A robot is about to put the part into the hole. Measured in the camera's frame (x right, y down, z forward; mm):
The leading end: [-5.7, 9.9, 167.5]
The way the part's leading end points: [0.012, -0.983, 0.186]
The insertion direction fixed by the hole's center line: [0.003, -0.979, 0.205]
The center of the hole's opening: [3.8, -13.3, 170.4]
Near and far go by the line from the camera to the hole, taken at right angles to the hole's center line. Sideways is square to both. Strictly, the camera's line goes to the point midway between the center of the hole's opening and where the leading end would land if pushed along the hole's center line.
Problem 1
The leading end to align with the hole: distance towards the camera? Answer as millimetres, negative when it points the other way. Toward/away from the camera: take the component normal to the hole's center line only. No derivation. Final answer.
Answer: 2
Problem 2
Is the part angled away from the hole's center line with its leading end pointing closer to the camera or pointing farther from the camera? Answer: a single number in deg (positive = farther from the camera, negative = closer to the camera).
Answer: -1
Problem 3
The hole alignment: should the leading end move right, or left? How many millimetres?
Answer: 9 mm right
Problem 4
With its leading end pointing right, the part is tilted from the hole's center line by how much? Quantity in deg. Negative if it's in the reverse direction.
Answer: 1
